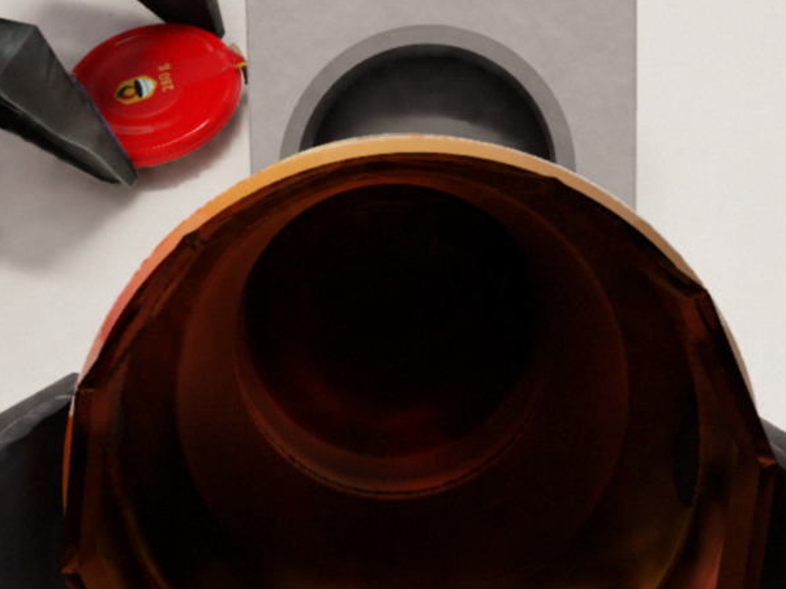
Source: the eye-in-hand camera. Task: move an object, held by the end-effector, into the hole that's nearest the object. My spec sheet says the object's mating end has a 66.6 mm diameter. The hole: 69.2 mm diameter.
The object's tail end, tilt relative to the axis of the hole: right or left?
right

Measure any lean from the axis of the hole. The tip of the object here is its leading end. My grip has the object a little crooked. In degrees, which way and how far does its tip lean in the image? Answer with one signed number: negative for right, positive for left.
7°

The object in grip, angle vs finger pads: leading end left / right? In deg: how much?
left, 1°

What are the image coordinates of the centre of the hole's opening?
(424, 176)

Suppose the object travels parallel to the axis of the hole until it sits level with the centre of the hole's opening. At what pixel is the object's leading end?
(400, 302)

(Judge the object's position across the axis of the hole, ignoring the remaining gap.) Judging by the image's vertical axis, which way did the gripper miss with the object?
Down

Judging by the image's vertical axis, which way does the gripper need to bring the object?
Up

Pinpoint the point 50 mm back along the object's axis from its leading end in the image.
(393, 347)

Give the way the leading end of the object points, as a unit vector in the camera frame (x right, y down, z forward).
[-0.01, -0.11, 0.99]

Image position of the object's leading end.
(388, 313)

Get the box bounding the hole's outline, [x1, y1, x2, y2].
[296, 43, 556, 306]

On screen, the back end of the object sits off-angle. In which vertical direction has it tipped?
Down

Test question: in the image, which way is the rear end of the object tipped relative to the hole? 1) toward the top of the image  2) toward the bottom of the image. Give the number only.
2

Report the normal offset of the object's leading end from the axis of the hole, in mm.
34.2 mm
